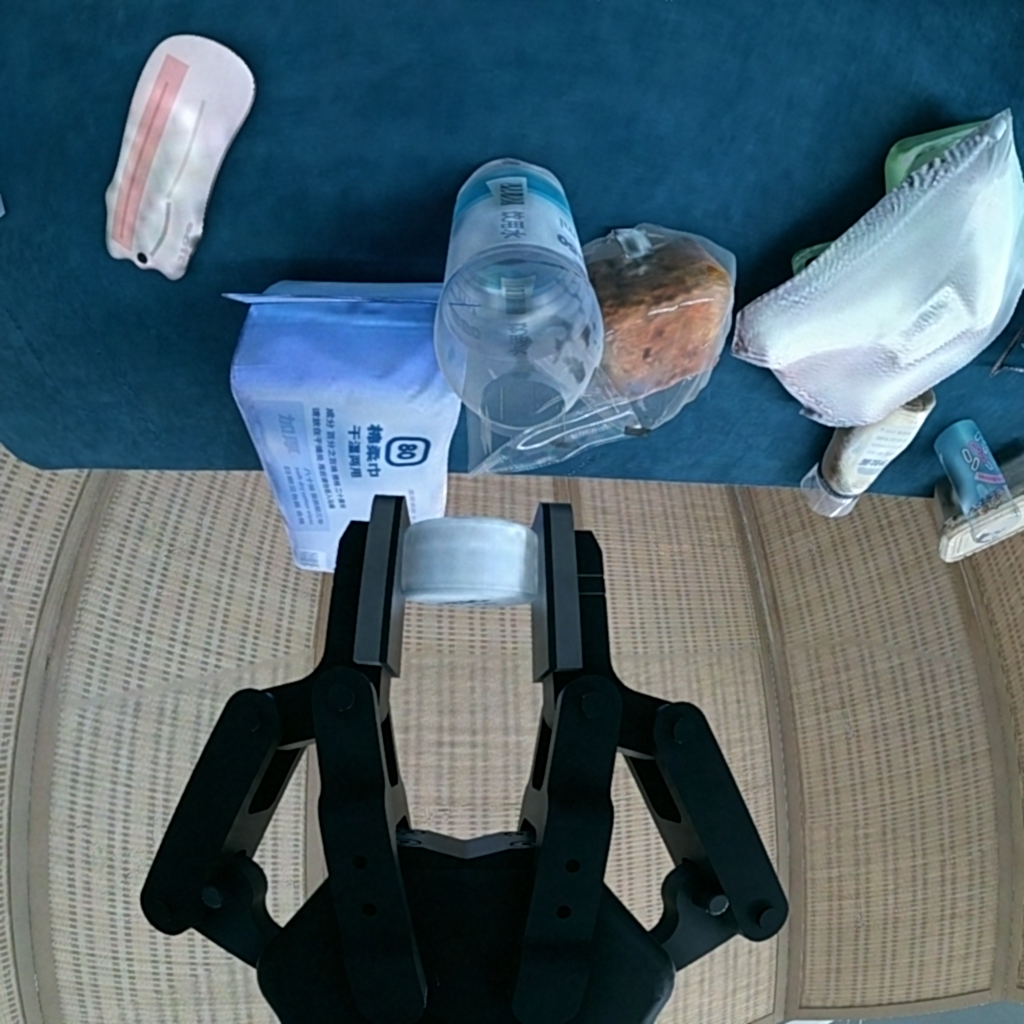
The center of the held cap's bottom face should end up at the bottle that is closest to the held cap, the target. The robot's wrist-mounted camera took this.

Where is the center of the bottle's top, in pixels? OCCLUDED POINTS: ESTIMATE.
(524, 443)
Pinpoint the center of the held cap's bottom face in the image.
(470, 531)
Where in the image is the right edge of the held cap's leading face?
(537, 533)
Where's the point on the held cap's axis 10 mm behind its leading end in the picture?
(469, 575)
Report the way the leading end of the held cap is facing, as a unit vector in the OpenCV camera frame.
[0.01, -0.96, 0.27]
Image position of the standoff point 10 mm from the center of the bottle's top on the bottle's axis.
(526, 472)
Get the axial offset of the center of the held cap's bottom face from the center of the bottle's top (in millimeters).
34
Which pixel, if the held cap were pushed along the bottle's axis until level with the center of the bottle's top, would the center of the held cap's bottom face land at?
(473, 420)
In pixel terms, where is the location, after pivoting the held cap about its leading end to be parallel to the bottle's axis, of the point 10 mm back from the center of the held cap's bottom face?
(470, 571)
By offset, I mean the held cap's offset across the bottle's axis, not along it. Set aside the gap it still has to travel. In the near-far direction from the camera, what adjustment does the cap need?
Move it farther from the camera.
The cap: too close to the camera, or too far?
Too close
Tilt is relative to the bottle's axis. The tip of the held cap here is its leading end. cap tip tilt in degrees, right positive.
2
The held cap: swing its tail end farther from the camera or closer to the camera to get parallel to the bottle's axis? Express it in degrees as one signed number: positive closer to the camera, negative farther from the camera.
15
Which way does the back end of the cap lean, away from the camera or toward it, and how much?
Away from the camera, 15 degrees.
